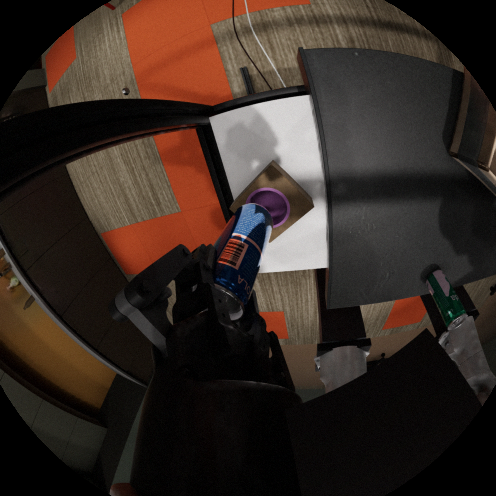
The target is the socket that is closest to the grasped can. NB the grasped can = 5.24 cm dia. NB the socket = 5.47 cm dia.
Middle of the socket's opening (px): (267, 208)
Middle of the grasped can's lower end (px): (254, 218)
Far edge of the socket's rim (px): (262, 225)
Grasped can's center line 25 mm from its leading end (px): (249, 229)
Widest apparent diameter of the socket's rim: 39 px
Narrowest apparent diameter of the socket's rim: 35 px
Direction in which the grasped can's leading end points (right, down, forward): [0.27, -0.63, 0.73]
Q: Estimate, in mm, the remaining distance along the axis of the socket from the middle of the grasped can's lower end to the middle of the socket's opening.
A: Hard to tell from this far: probably 16 to 44 mm. A closer look would help.
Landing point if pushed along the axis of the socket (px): (257, 211)
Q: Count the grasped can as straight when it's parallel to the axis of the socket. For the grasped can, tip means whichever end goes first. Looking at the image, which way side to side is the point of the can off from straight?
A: Right
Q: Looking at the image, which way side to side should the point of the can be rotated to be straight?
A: Left
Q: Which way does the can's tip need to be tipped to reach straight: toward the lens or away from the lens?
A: Away from the lens, by 5.0°.
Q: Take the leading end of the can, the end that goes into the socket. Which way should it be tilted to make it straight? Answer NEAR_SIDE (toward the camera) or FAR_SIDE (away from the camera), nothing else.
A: FAR_SIDE
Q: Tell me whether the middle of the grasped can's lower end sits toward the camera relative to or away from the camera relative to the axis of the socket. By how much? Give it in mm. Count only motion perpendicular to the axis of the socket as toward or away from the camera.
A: Away, 7.5 mm
